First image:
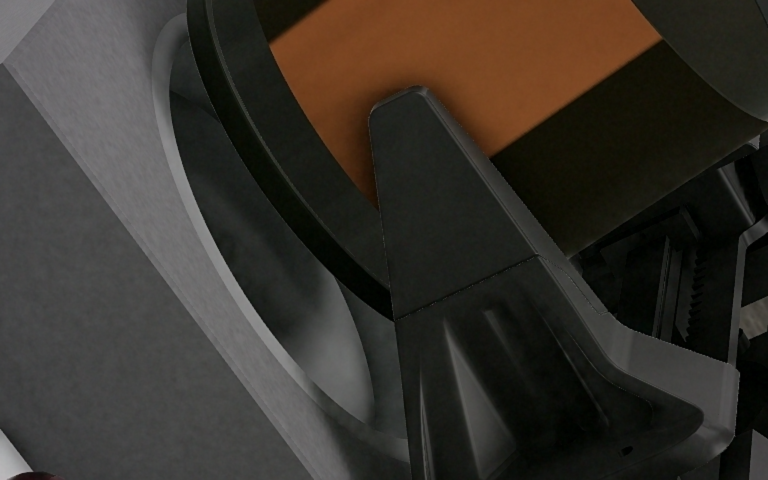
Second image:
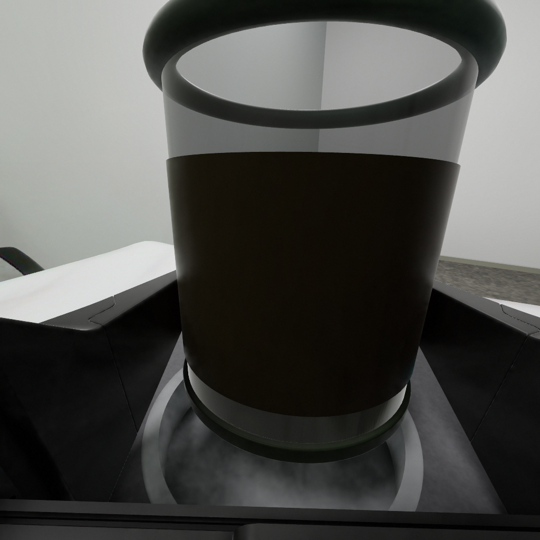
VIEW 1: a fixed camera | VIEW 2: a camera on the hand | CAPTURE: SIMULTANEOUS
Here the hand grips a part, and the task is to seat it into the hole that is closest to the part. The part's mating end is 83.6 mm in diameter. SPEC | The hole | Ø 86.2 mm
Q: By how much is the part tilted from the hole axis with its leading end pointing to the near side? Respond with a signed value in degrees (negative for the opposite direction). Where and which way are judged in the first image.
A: 0
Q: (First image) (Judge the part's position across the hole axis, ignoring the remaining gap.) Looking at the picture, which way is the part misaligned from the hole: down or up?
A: Up
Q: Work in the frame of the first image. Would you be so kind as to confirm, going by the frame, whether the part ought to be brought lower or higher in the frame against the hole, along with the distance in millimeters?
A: Lower, 11.4 mm
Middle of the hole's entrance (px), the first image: [314, 234]
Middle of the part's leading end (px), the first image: [334, 150]
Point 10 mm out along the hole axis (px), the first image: [357, 208]
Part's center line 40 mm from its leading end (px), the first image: [501, 29]
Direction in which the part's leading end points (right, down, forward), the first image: [-0.77, 0.54, 0.36]
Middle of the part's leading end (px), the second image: [293, 364]
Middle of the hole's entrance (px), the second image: [280, 406]
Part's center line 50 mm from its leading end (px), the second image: [300, 240]
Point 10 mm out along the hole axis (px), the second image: [280, 386]
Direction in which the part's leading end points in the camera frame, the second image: [-0.03, 0.96, 0.29]
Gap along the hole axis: 1.14 cm
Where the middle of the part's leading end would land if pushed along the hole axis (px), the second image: [291, 386]
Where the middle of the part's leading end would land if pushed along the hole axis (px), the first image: [286, 179]
